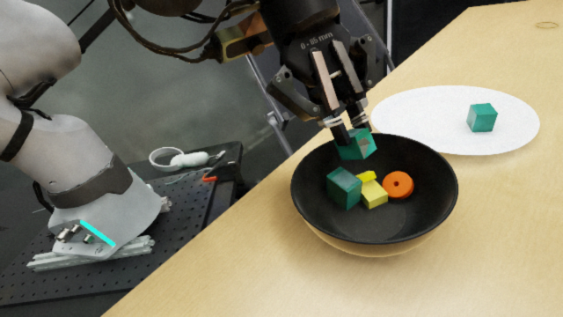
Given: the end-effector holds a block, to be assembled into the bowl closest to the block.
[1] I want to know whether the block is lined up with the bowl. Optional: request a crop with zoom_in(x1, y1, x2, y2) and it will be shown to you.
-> zoom_in(240, 27, 530, 317)
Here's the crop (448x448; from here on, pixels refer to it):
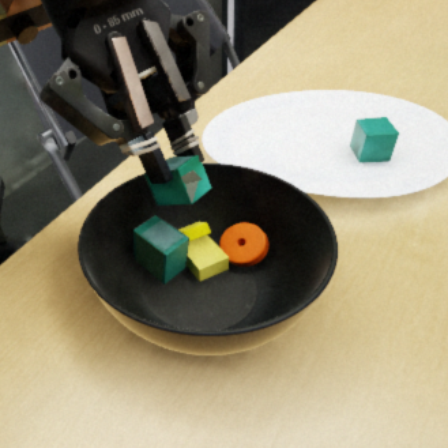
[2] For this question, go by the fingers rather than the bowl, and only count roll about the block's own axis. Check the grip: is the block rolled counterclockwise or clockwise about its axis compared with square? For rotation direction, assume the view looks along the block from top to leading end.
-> counterclockwise
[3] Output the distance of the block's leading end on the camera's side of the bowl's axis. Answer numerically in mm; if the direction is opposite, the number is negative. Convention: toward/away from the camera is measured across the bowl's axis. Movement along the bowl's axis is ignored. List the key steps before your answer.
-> Leading end at (184, 197), bowl at (192, 228)
Gap along the axis ≈ 11.0 mm
Pushed straight in, it lands at (185, 208)
Its miss has a component of 20.6 px farther from the camera
Scale that way ≈ 0.88 px/mm
Offset = 20.6 / 0.88 = 23.4 mm
=> -23.4
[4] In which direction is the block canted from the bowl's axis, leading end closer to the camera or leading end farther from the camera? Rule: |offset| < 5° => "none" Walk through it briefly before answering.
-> Leading end at (184, 197)
20 mm back along its center line: (175, 174)
If it were straight, that would be at (182, 176)
The difference has a component of 4.7 px farther from the camera
At about 0.78 px/mm, that's 4.7 / 0.78 = 6.0 mm
Its top leans asin(6.0 / 20) = 17° that way, so its leading end points closer to the camera
=> closer
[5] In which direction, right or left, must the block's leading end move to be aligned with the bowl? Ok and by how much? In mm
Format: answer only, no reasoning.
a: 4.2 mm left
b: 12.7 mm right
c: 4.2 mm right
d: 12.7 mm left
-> c
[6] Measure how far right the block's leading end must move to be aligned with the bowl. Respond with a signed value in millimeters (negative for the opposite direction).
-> +4.2
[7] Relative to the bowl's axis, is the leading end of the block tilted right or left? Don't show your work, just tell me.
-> right
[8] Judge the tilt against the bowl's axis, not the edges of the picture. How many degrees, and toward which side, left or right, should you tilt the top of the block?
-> 16 degrees, right
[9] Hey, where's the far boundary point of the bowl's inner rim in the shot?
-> (187, 165)
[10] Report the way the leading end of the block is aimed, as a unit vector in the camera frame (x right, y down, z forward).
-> [0.43, 0.88, 0.22]
